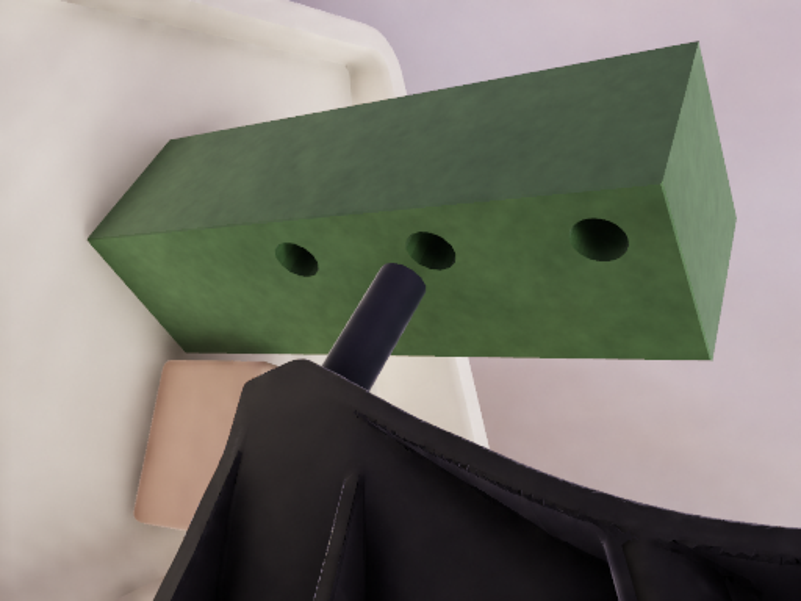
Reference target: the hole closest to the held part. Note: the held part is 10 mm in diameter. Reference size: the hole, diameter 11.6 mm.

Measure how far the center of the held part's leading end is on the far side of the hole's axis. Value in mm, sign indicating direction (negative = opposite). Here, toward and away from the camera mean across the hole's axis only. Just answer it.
-8.9
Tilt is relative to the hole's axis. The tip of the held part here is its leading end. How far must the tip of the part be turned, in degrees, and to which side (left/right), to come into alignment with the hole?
4 degrees, left
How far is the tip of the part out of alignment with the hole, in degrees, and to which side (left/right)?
4 degrees, right
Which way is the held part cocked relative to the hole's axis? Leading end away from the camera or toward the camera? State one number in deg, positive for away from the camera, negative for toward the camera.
-5
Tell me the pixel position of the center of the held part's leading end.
(403, 280)
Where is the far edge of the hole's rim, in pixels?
(423, 266)
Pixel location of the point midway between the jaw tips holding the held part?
(356, 399)
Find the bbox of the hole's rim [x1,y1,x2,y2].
[405, 231, 455, 270]
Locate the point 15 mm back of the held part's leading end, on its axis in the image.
(368, 339)
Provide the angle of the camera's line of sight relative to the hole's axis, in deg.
50°
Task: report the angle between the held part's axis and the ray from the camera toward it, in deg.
58°
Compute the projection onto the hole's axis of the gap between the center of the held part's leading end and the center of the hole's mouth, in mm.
17.1 mm
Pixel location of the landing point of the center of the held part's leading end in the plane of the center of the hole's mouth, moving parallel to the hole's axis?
(431, 221)
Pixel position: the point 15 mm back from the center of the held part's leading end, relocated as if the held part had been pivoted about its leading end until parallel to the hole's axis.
(374, 338)
